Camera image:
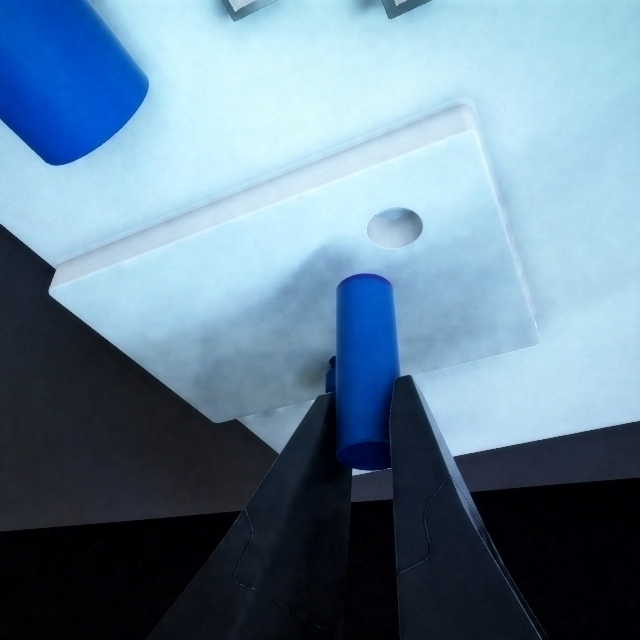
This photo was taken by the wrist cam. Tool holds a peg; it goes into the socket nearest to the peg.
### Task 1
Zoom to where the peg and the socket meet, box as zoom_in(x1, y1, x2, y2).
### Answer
zoom_in(210, 200, 550, 540)
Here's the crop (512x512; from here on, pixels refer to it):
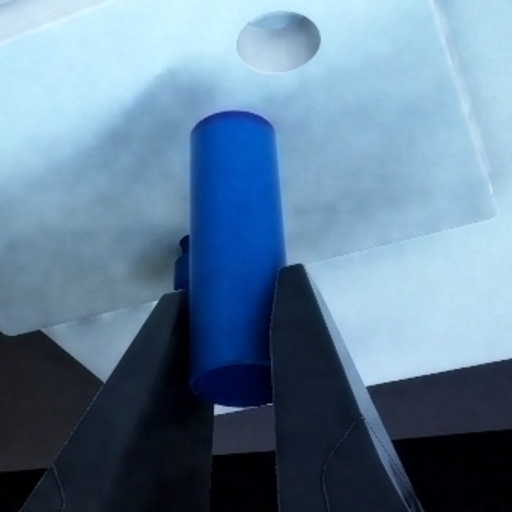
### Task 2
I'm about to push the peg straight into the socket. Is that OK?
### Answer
No. Move the peg 10 mm right and 2 mm away from the camera. Then guide it straight in.
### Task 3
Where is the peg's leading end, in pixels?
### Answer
(232, 138)
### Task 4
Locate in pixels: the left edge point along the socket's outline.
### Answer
(236, 48)
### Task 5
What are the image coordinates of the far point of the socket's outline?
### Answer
(279, 73)
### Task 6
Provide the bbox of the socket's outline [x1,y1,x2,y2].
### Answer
[237, 12, 319, 73]
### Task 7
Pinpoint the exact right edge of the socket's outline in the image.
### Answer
(320, 39)
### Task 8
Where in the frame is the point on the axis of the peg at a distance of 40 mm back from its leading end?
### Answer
(241, 332)
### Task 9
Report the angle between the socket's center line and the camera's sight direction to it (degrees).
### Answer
43°
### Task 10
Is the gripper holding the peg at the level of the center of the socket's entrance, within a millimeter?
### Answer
no
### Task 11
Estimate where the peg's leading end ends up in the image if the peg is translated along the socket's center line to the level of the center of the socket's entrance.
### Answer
(226, 41)
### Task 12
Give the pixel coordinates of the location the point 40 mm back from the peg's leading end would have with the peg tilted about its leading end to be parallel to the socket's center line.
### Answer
(244, 332)
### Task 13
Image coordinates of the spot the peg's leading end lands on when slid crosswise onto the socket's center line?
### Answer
(289, 140)
